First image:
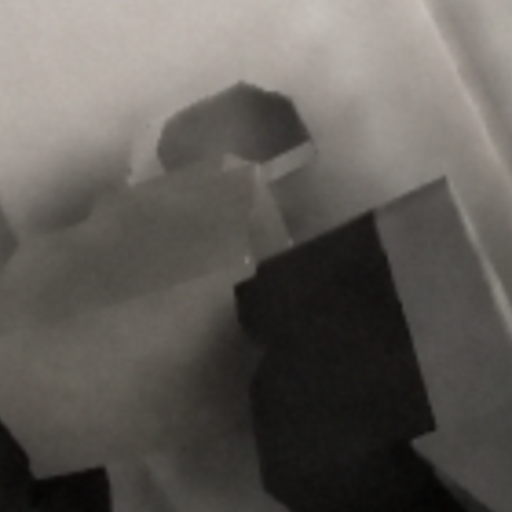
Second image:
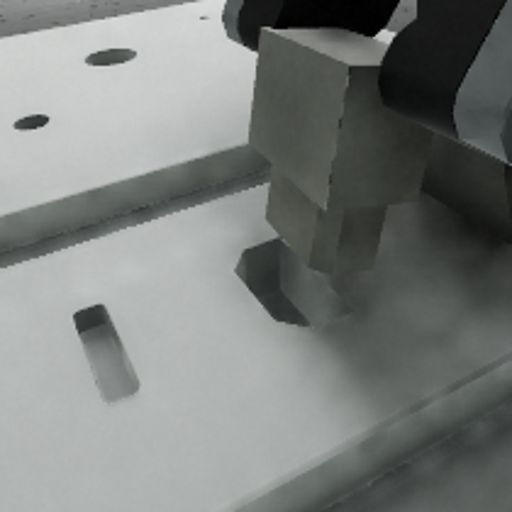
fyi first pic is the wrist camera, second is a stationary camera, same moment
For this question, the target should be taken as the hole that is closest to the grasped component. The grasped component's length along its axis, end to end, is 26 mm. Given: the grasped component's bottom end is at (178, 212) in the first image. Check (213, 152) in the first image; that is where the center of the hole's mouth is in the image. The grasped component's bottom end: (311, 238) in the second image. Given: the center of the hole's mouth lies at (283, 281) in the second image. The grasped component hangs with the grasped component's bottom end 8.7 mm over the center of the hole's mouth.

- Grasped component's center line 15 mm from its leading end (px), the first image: (156, 297)
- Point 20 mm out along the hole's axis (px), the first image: (163, 212)
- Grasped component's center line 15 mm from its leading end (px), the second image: (329, 133)
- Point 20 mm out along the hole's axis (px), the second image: (283, 160)
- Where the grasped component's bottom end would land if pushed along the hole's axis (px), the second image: (310, 288)
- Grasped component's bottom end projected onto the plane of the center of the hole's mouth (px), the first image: (198, 186)
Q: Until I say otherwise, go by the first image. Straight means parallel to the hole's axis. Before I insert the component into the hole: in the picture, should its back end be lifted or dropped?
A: Lifted
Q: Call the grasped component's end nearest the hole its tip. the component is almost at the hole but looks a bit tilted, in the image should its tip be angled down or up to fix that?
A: its tip should be angled down.
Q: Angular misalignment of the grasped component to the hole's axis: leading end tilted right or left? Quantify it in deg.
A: 7° left
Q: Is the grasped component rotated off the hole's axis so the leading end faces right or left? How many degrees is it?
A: 7° left
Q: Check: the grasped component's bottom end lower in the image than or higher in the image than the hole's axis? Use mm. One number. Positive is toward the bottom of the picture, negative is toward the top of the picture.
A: +4
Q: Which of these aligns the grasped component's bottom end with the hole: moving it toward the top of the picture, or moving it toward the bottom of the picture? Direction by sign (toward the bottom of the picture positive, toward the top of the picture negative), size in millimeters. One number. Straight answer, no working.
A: -4
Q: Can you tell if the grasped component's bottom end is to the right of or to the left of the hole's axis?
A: Left
